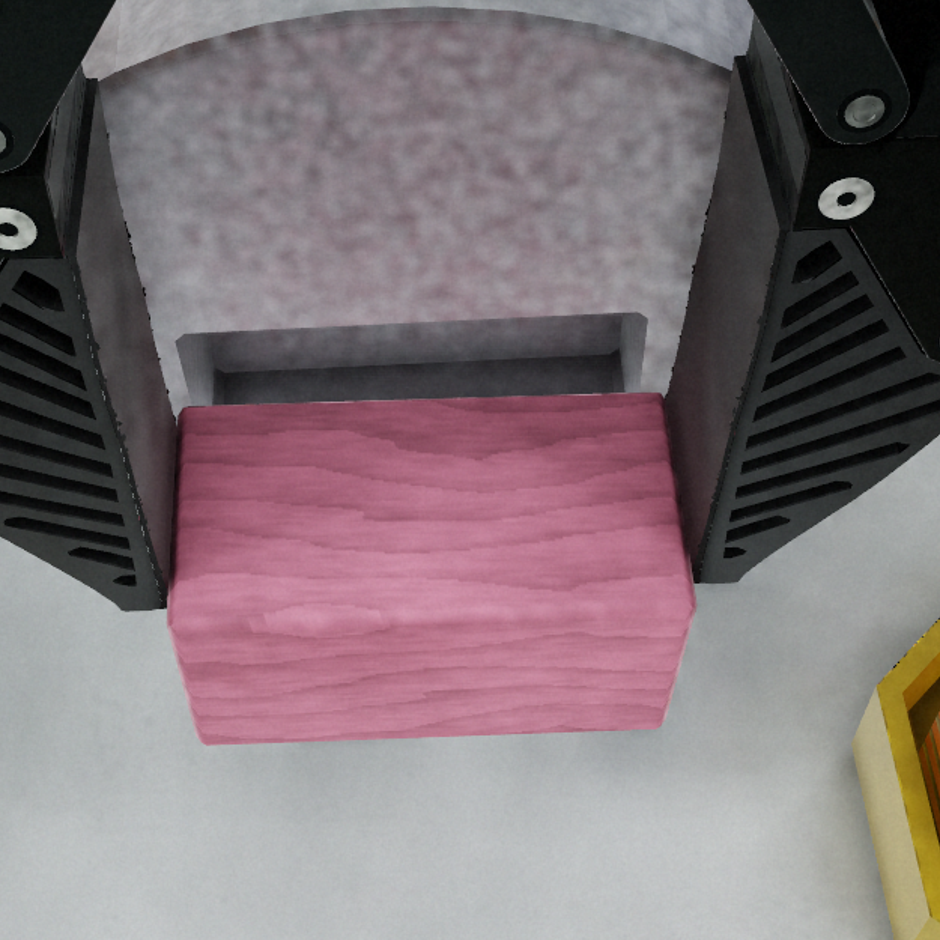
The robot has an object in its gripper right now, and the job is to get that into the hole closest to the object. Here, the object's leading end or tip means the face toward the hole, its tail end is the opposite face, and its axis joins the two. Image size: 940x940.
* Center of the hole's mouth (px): (416, 399)
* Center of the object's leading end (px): (422, 466)
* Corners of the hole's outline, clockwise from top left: (173, 334), (649, 311), (631, 457), (210, 477)
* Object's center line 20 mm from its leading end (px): (428, 590)
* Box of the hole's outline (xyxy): [173, 311, 649, 477]
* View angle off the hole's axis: 53 deg
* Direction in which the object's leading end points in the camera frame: [-0.04, -0.83, 0.56]
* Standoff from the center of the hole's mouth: 14.4 mm
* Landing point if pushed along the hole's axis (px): (419, 383)
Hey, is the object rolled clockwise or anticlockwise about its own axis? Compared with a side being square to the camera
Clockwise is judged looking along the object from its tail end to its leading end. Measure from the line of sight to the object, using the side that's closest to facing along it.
Clockwise
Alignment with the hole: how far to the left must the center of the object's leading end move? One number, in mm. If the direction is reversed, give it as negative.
0.6
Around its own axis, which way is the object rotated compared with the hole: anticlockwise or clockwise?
Clockwise
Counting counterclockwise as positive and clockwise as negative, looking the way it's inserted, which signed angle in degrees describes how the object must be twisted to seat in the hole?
2°
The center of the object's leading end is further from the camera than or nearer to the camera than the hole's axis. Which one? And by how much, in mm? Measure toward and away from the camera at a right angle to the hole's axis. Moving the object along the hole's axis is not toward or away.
3.9 mm nearer
